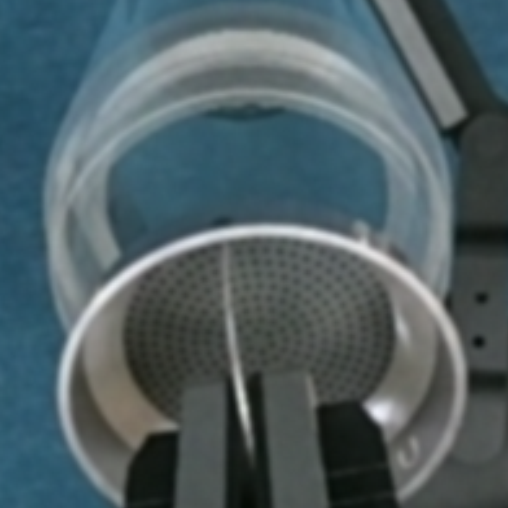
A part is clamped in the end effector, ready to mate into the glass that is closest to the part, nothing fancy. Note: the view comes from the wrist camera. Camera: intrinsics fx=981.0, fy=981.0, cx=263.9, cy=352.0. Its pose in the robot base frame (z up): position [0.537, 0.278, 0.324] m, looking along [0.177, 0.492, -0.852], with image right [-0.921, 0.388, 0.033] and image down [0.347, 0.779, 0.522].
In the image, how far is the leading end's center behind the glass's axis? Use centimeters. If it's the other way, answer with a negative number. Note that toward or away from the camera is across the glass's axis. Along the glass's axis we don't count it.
-0.06
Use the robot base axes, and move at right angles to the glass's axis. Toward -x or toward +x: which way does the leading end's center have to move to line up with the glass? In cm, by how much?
+x, 0.10 cm
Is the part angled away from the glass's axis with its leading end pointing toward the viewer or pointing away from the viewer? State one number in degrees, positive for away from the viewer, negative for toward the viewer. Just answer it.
-4
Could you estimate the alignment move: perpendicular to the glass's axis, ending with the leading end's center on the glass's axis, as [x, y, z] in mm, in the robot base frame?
[1.0, 0.3, 0.0]
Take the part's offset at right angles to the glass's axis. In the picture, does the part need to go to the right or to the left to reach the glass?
It needs to go to the left.
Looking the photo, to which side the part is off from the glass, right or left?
Right
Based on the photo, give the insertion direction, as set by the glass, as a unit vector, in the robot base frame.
[0.00, 0.00, -1.00]
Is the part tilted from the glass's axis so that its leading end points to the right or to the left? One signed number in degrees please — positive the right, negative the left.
0
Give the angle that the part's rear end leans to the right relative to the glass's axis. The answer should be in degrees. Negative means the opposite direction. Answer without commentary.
0
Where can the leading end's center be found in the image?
[259, 341]
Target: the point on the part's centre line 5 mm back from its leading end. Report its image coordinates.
[261, 362]
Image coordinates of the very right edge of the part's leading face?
[412, 333]
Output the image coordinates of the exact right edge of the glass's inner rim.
[431, 273]
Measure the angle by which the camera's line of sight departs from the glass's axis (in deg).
27 deg
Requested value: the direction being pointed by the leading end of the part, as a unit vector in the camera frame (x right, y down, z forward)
[-0.04, -0.58, 0.82]
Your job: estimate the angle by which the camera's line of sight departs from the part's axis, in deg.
35 deg
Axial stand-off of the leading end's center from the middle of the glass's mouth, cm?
1.87 cm
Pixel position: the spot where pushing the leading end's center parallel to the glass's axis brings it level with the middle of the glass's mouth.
[256, 278]
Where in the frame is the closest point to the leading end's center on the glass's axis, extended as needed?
[253, 345]
